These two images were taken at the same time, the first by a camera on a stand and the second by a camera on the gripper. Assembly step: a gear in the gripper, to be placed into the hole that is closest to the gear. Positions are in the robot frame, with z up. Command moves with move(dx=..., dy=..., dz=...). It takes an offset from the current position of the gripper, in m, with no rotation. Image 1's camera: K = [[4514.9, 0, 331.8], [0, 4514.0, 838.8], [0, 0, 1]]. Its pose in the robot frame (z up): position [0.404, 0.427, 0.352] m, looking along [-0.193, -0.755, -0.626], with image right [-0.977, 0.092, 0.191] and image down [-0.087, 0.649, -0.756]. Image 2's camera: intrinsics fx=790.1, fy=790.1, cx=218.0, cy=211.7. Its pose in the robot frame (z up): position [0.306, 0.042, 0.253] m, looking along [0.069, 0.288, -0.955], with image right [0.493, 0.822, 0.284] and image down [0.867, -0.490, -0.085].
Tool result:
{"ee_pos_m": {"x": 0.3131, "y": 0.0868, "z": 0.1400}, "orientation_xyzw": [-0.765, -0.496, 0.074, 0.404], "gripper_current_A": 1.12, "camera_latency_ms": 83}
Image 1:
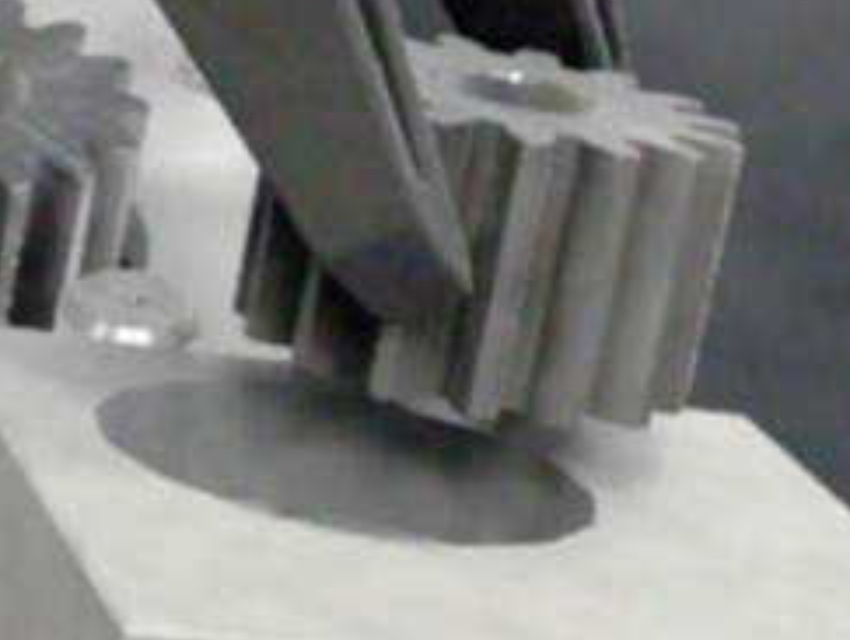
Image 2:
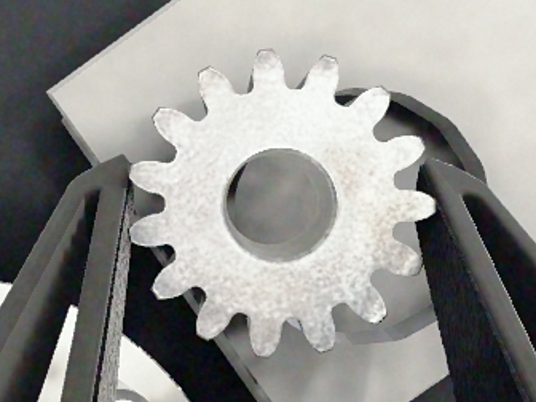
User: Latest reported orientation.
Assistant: [-0.765, -0.496, 0.074, 0.404]
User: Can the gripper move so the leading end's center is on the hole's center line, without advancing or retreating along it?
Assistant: move(dx=0.0111, dy=0.0121, dz=0.0046)
